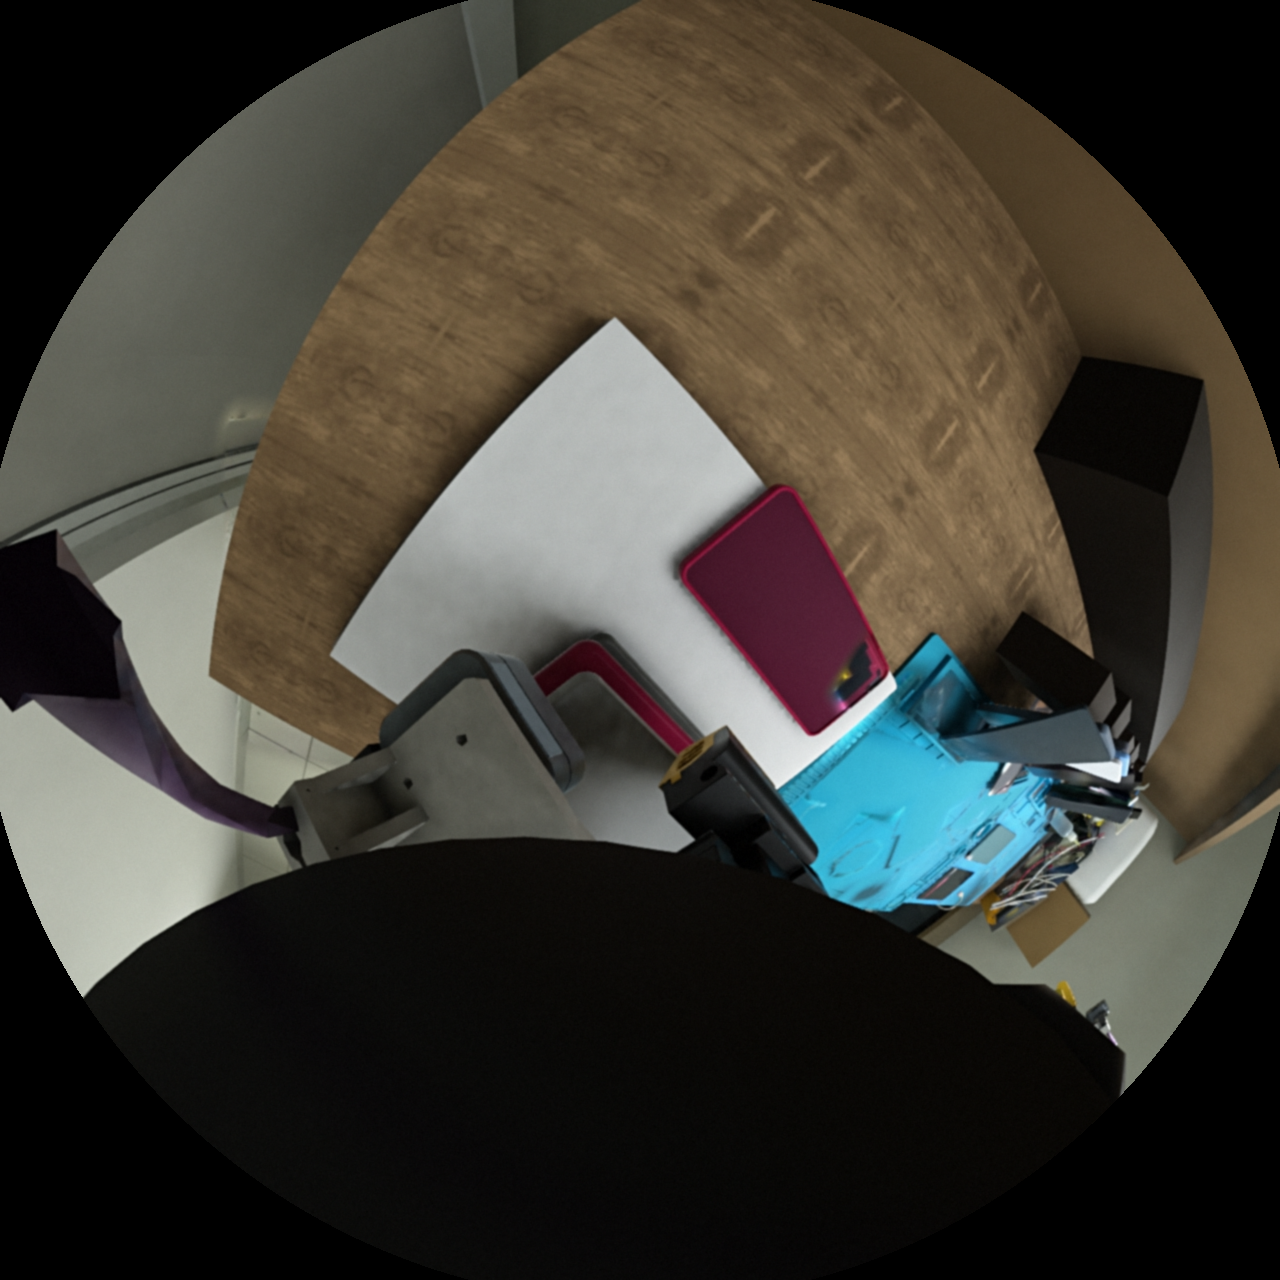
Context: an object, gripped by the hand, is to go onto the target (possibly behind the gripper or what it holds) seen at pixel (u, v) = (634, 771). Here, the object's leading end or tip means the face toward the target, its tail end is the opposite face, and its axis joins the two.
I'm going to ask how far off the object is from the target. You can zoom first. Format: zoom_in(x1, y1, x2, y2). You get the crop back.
zoom_in(450, 530, 950, 1030)
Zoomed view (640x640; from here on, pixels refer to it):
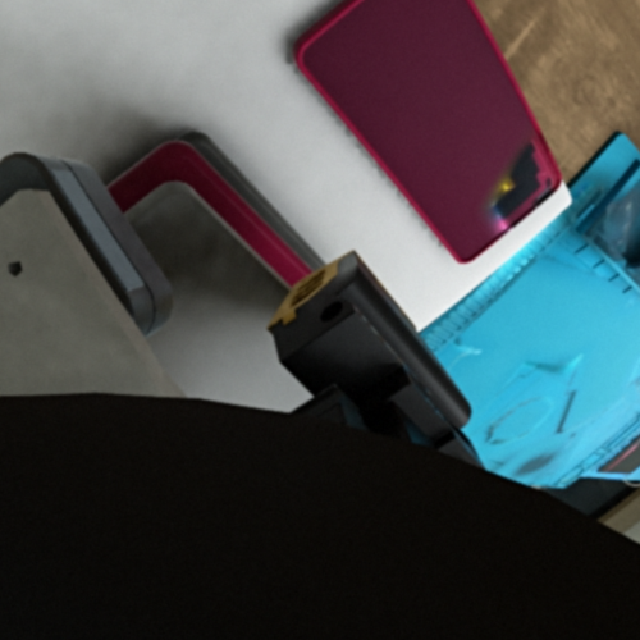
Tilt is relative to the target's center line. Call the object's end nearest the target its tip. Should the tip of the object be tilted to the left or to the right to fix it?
The tip should be tilted to the right.
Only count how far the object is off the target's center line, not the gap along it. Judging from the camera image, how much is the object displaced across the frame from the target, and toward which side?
8 mm toward the left
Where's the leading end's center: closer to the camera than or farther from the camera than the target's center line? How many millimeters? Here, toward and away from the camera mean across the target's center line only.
17 mm closer
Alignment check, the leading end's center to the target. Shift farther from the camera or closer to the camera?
Farther
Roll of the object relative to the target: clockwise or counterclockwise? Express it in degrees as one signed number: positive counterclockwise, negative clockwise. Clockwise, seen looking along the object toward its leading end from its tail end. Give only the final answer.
-1
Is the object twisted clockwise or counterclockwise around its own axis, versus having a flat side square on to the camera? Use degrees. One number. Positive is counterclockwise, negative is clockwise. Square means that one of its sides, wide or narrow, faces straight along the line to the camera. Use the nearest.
24
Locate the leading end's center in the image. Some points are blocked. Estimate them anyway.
(225, 348)
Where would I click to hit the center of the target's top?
(236, 308)
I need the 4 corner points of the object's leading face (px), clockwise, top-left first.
(10, 300), (176, 170), (380, 371), (255, 451)
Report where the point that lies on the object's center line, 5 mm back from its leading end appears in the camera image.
(228, 358)
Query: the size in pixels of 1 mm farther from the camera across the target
1.6
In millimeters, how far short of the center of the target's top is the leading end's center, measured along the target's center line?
35 mm
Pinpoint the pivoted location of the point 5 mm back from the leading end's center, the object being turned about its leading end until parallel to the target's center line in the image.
(227, 358)
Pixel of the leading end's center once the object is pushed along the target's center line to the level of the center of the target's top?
(211, 284)
